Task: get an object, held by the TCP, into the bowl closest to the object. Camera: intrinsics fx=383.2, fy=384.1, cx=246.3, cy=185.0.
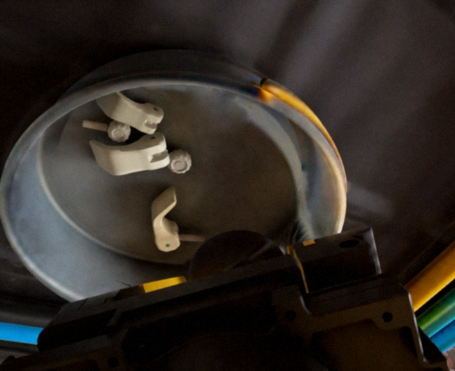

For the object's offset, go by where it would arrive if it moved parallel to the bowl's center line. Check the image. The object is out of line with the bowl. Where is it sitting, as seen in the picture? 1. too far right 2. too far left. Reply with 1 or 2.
1
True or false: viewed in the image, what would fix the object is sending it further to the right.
False
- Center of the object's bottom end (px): (238, 275)
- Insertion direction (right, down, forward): [-0.11, -0.62, 0.78]
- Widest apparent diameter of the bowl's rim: 331 px
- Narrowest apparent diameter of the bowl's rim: 239 px
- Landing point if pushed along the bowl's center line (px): (236, 255)
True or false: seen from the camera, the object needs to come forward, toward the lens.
True
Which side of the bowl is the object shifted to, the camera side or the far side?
The far side, 17.5 mm.
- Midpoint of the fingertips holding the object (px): (240, 279)
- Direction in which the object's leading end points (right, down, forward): [-0.05, -0.31, 0.95]
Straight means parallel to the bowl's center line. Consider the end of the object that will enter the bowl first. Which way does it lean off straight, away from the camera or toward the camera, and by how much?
Away from the camera, 20°
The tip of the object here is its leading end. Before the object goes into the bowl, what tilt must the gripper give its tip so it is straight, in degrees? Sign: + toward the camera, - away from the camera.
+20°
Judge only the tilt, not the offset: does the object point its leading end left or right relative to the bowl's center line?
Right
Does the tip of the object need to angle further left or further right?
Further left
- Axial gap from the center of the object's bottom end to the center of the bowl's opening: 12.2 mm
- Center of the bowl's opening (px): (184, 234)
